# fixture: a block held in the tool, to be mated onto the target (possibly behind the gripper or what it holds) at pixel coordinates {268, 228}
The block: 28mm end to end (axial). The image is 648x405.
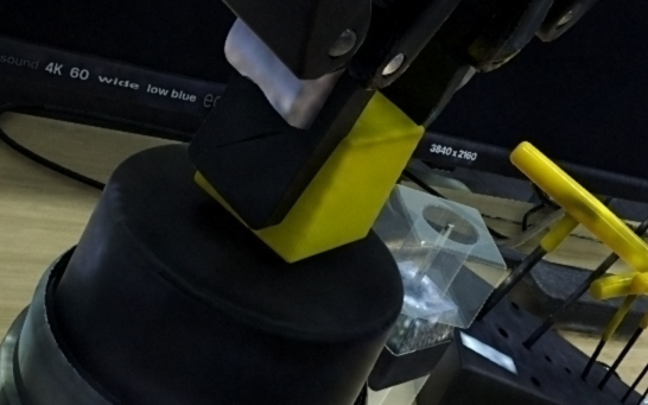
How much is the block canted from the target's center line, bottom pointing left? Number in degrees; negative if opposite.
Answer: 0.9
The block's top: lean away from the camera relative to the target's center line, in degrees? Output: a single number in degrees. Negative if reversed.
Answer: -1.1
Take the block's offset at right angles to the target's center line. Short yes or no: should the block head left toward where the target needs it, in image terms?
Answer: Yes
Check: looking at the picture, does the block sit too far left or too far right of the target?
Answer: Too far right
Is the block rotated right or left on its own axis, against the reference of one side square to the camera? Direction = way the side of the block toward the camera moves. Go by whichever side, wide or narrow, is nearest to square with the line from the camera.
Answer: left
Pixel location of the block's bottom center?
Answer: [281, 210]
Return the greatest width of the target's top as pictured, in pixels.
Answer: 311 px
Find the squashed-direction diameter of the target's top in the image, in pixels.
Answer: 152 px
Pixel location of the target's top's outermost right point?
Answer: [404, 294]
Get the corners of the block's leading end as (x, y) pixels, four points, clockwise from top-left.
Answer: [190, 180], [274, 161], [365, 238], [290, 268]
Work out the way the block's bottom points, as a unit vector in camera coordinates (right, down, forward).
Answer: [-0.48, 0.75, 0.45]
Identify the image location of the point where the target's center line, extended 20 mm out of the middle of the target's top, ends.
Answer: [309, 148]
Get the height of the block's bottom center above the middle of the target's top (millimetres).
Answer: 4.9 mm
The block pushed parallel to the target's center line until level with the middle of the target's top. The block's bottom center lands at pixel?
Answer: [272, 229]
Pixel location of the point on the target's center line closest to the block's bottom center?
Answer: [278, 209]
